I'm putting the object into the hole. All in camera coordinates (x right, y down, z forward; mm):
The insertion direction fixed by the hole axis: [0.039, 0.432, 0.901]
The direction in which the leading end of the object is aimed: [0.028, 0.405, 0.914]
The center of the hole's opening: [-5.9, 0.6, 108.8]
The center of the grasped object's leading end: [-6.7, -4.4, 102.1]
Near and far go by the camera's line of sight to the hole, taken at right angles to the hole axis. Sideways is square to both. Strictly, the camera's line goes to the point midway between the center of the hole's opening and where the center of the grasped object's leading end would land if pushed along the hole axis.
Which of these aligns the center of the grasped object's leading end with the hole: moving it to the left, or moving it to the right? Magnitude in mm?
0 mm
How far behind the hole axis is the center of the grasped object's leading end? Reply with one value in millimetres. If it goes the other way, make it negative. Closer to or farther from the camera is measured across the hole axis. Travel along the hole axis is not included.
+2
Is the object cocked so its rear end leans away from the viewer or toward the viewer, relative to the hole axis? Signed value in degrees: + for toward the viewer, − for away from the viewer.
+2
